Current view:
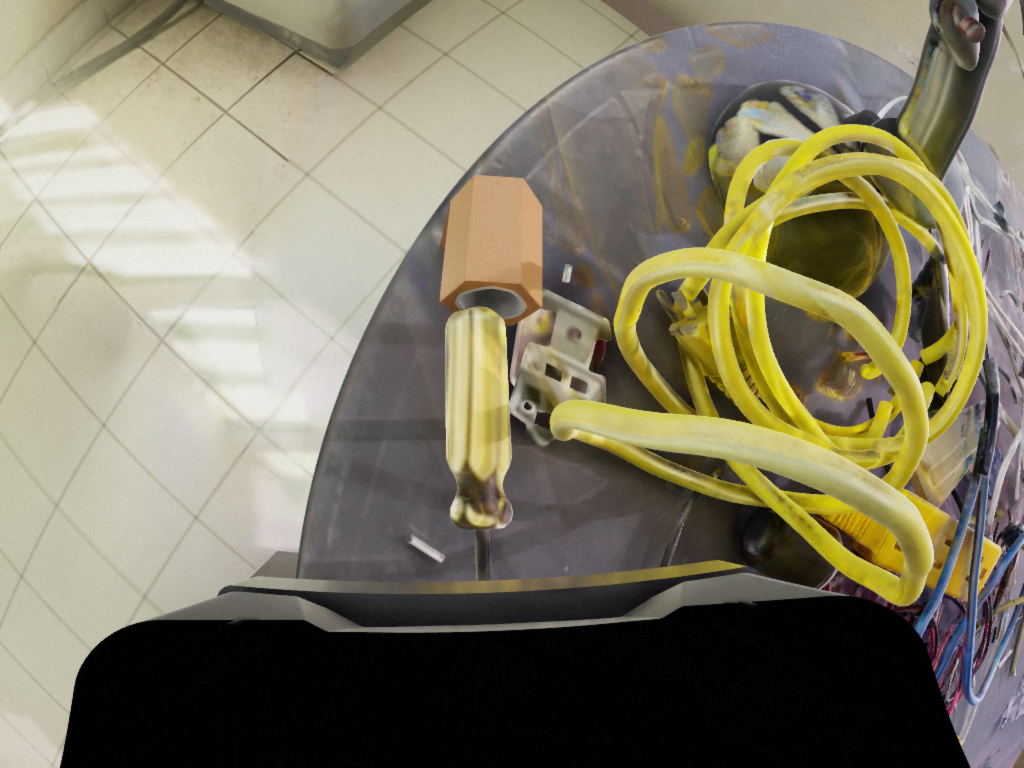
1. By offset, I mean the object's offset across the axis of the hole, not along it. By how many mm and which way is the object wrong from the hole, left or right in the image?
4.7 mm left
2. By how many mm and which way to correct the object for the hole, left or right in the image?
4.7 mm right
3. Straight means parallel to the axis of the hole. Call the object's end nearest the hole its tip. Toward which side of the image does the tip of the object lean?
Left
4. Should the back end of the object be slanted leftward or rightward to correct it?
It should be slanted leftward.
